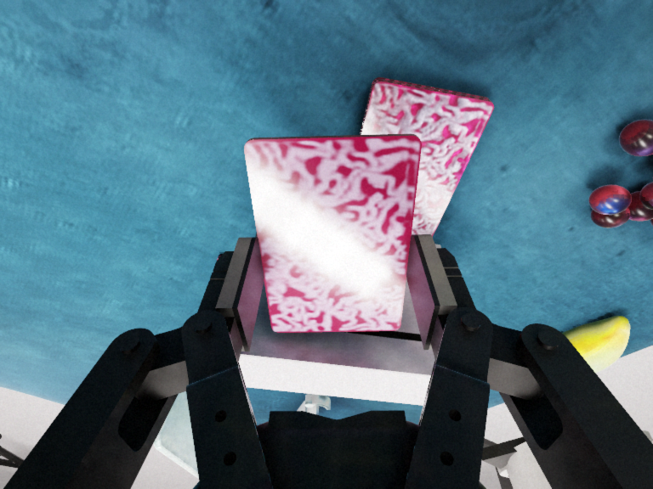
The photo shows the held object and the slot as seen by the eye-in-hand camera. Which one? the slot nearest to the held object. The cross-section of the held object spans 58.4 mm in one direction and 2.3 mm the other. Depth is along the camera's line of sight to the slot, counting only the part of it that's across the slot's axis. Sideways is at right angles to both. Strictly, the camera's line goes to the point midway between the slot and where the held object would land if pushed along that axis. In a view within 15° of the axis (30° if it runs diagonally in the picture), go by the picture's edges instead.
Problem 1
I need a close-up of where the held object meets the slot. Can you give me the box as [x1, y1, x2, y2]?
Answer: [140, 90, 500, 450]
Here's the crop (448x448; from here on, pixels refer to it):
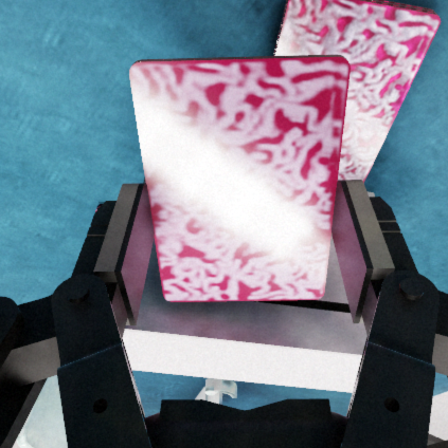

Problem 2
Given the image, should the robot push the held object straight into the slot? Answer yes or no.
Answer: No. Swing the held object's tail end 14° right and 5° towards the camera, pivoting on its leading end. Move the held object 19.4 mm right and 14.8 mm away from the camera. Then push it straight in.
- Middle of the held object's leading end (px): (243, 298)
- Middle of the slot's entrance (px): (297, 302)
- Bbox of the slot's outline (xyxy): [223, 289, 370, 314]
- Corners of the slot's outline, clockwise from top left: (223, 289), (368, 306), (370, 314), (223, 297)
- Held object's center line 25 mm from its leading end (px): (242, 246)
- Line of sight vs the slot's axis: 38°
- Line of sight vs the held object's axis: 44°
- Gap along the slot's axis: 8.4 mm
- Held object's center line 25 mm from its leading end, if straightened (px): (257, 255)
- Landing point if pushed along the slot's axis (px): (239, 311)
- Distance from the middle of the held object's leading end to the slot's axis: 24.4 mm
